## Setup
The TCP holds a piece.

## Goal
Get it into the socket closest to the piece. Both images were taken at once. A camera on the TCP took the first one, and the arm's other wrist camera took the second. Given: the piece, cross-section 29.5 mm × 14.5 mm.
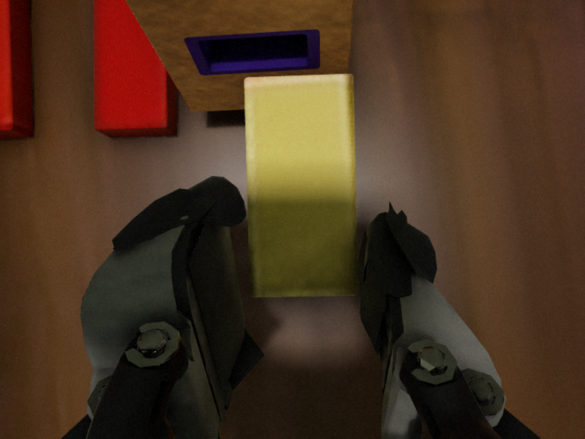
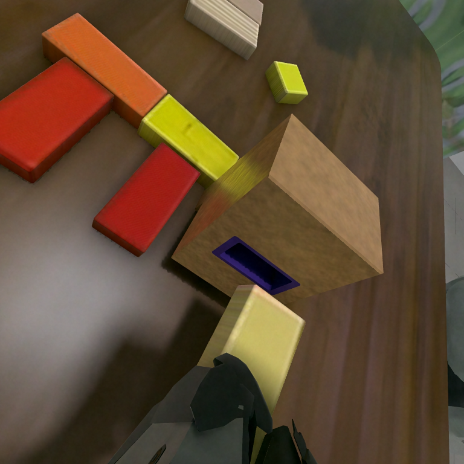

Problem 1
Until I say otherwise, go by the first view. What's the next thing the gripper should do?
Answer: Tilt the piece's rear end 16 degrees toward the camera, pivoting on its leading end. Shift the piece 12.3 mm left and 1.4 mm away from the camera. Then push it straight in.
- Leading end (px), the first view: [298, 82]
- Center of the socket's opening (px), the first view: [255, 54]
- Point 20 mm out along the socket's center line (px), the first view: [255, 116]
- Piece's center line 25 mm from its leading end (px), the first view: [301, 170]
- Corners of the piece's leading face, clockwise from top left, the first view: [243, 76], [353, 72], [348, 87], [250, 90]
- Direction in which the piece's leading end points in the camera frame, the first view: [-0.03, -1.00, -0.02]
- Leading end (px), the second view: [271, 302]
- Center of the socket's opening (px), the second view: [255, 268]
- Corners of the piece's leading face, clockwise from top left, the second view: [237, 284], [256, 283], [307, 321], [285, 318]
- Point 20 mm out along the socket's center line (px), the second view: [242, 309]
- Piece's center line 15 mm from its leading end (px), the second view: [257, 336]
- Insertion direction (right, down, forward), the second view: [0.30, -0.71, 0.64]
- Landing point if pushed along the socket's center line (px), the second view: [276, 283]
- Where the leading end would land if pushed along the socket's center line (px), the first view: [297, 50]
